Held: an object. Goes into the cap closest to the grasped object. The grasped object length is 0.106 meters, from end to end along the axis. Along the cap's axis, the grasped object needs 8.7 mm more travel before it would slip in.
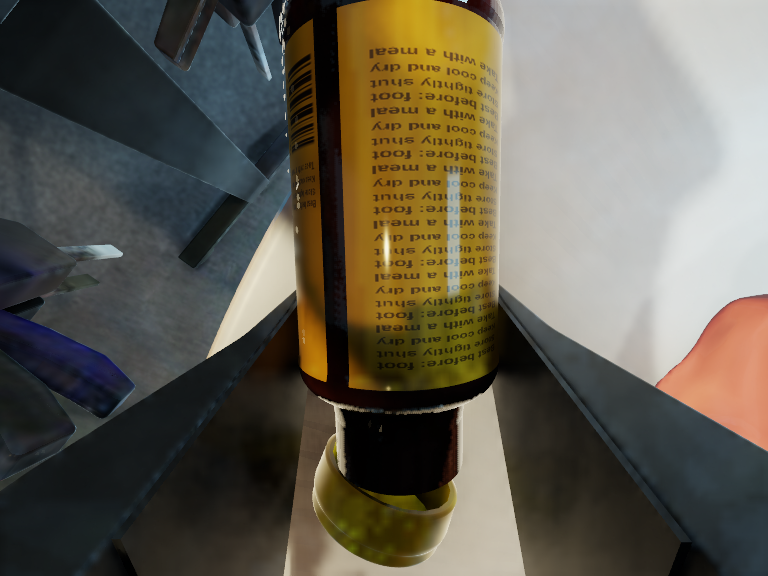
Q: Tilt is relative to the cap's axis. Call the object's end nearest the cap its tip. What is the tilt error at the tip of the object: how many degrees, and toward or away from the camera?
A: 8° away from the camera

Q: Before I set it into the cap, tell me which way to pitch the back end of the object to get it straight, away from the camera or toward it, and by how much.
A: Away from the camera by 8°

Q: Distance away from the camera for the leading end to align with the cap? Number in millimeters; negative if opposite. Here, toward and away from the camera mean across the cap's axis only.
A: 9.4
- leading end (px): (399, 453)
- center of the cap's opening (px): (391, 465)
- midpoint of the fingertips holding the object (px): (400, 304)
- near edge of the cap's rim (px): (379, 499)
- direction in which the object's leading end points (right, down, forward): [0.02, 0.99, 0.12]
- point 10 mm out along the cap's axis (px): (403, 434)
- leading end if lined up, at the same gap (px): (401, 438)
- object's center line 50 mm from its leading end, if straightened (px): (463, 275)
